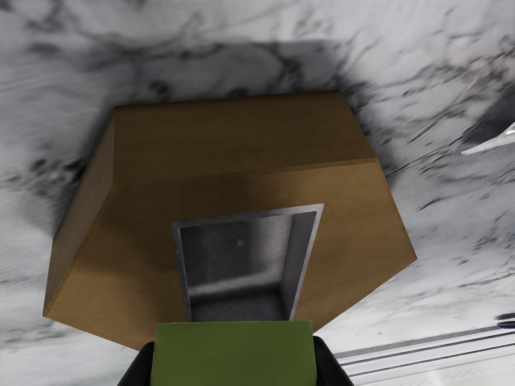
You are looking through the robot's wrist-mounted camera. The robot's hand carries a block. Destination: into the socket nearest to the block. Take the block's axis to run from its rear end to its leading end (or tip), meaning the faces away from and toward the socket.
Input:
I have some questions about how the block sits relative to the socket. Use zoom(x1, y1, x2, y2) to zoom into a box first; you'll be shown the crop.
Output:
zoom(10, 76, 320, 386)
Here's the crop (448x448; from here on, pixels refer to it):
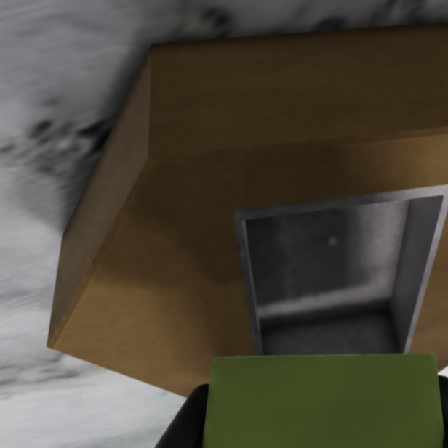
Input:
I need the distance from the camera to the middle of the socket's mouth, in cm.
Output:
12.5 cm
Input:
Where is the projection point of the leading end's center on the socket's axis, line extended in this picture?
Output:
[358, 399]
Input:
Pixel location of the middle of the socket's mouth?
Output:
[339, 305]
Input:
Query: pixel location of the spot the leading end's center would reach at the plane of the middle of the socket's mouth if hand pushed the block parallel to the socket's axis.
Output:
[310, 317]
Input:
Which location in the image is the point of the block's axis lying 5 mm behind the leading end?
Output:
[326, 441]
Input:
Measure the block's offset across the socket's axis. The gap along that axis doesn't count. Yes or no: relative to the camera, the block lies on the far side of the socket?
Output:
Yes
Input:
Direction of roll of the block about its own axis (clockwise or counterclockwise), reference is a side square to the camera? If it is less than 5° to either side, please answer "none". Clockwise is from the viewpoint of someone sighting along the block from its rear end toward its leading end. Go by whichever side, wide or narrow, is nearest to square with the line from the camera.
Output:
none
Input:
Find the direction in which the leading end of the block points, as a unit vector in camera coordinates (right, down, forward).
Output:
[-0.03, -0.81, 0.59]
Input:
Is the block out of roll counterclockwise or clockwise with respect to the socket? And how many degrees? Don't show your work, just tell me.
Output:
Counterclockwise, 2°
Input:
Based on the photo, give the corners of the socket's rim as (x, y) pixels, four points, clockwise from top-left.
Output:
[241, 220], [444, 194], [401, 359], [265, 382]
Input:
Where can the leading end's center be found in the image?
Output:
[326, 412]
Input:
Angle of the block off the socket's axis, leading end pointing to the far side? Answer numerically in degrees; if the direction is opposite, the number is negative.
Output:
-4
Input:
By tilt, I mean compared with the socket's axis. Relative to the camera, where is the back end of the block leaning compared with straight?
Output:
Away from the camera
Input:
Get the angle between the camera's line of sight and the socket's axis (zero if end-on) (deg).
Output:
62°
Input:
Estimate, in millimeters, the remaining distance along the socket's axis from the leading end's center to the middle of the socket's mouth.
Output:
19 mm
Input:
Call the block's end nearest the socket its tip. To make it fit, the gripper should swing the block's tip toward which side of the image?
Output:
Left
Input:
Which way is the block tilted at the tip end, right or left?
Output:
Right
